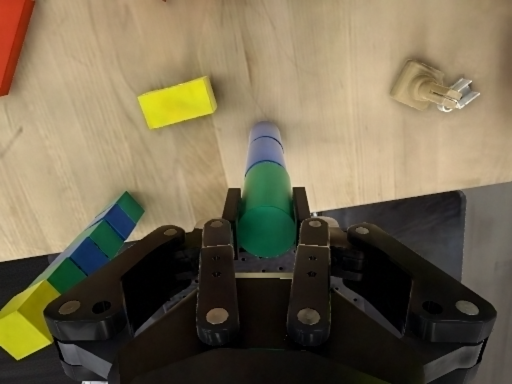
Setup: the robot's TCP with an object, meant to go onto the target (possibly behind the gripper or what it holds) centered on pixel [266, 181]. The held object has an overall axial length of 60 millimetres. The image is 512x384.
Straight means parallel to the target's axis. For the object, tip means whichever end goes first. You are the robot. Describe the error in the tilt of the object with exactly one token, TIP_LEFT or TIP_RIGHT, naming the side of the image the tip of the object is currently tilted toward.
TIP_RIGHT
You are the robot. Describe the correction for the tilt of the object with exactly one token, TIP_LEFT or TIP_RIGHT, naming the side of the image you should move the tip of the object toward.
TIP_LEFT
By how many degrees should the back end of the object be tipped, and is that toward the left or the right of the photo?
1.7°, toward the right.
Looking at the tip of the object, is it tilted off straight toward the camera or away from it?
Toward
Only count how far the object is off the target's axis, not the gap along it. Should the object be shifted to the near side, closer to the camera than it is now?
No
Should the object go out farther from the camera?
Yes
